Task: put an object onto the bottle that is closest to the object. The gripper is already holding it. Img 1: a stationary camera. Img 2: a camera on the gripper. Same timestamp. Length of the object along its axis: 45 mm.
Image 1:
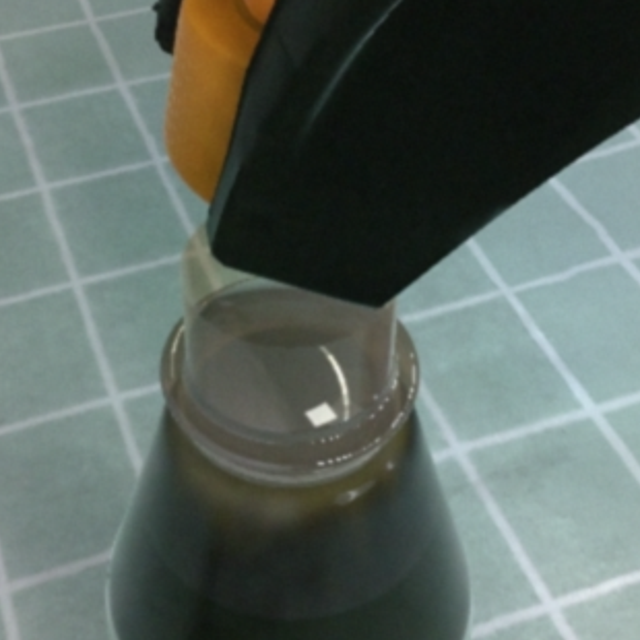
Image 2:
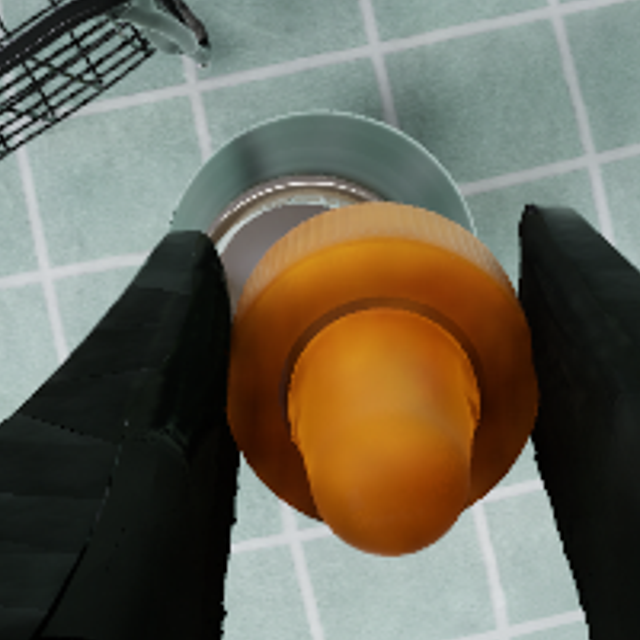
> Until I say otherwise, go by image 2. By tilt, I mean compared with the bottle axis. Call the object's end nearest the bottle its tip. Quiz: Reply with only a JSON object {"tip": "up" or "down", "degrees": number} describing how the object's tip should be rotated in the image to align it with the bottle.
{"tip": "down", "degrees": 8}
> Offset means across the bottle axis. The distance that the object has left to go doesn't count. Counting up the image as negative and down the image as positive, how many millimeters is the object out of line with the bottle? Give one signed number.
+2.6 mm
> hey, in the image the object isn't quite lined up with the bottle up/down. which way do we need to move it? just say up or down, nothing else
up
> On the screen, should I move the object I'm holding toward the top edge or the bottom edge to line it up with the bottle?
top
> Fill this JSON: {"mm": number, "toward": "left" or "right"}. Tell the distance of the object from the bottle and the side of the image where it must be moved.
{"mm": 8.7, "toward": "left"}
